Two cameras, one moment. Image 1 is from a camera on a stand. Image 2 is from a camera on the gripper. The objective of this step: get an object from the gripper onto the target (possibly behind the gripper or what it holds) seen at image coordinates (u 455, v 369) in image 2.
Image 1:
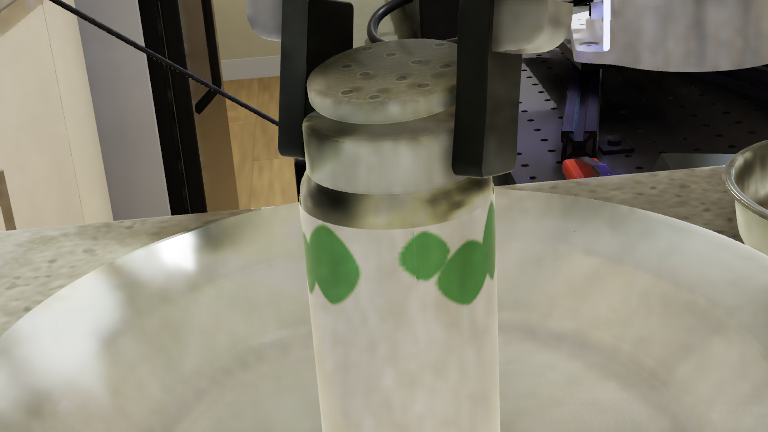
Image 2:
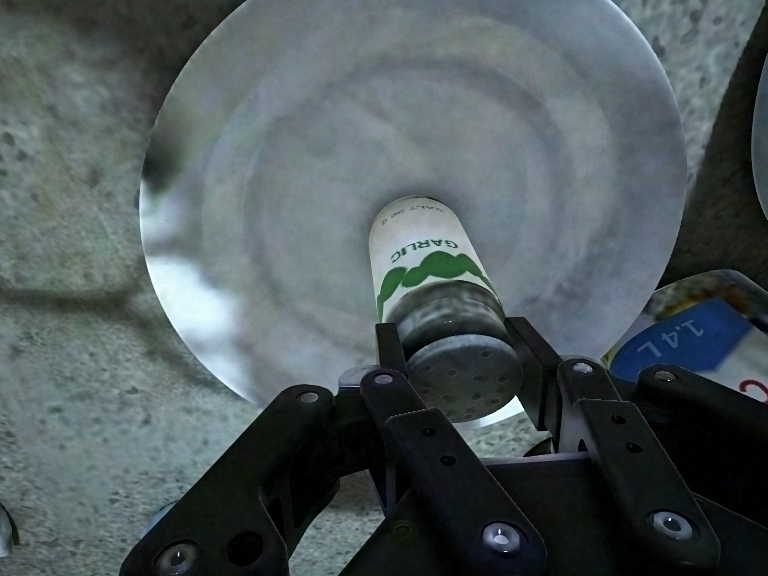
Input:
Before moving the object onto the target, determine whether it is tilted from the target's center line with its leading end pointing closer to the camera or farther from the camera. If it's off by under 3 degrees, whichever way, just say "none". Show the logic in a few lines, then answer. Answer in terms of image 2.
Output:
Leading end at (458, 375)
10 mm back along its center line: (465, 401)
If it were straight, that would be at (466, 398)
The difference has a component of 3.1 px farther from the camera
At about 2.32 px/mm, that's 3.1 / 2.32 = 1.3 mm
Its back end leans asin(1.3 / 10) = 7° that way, so its leading end points closer to the camera
Final answer: Closer

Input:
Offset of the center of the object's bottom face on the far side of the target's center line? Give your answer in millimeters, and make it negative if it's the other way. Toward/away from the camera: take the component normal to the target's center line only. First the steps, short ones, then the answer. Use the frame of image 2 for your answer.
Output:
Image 2: leading end at (458, 375), target at (455, 369)
Image 1: leading end at (394, 88), target at (391, 113)
Let g be the gap along the axis, d the offset away from image 2's camera, and s the offset to the right in image 2
s ≈ 0.6 mm
In image 2 it looks 2.1 mm out along the axis: 0.69 g + 0.72 d = 2.1
In image 1 it looks 5.4 mm out along the axis: 0.96 g - 0.28 d - 0.06 s = 5.4
Solving: g = 5.1 mm, d = -2.0 mm
Final answer: -2.0

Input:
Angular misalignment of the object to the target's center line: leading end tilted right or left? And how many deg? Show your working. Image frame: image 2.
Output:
Leading end at (458, 375)
10 mm back along its center line: (465, 401)
If it were straight, that would be at (466, 398)
The difference has a component of 1.4 px left
At about 3.33 px/mm, that's 1.4 / 3.33 = 0.4 mm
Its back end leans asin(0.4 / 10) = 2° that way, so its leading end points right
Final answer: Right, 2 degrees

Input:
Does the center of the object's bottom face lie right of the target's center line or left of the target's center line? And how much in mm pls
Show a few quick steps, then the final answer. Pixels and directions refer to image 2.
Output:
Leading end at (458, 375), target at (455, 369)
Gap along the axis ≈ 5.1 mm
Pushed straight on, it lands at (455, 364)
Its miss has a component of 1.7 px right
Scale that way ≈ 3.07 px/mm
Offset = 1.7 / 3.07 = 0.6 mm
Final answer: Right, 0.6 mm

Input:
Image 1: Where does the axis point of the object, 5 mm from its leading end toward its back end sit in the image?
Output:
(391, 68)

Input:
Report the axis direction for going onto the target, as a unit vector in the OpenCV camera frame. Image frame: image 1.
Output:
[0.06, 0.92, 0.38]

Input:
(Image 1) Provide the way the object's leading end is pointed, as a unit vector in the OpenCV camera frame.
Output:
[0.13, 0.86, 0.49]

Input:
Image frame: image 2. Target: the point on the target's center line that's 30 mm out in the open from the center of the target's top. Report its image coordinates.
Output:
(477, 442)

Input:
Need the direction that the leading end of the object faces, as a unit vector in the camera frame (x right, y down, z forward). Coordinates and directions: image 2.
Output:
[-0.08, -0.65, 0.76]

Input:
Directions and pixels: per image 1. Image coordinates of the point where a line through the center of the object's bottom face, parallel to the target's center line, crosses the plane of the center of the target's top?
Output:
(395, 110)

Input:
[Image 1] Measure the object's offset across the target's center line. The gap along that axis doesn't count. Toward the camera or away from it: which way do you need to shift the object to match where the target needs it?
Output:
Toward

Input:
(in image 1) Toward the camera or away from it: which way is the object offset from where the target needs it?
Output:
Away
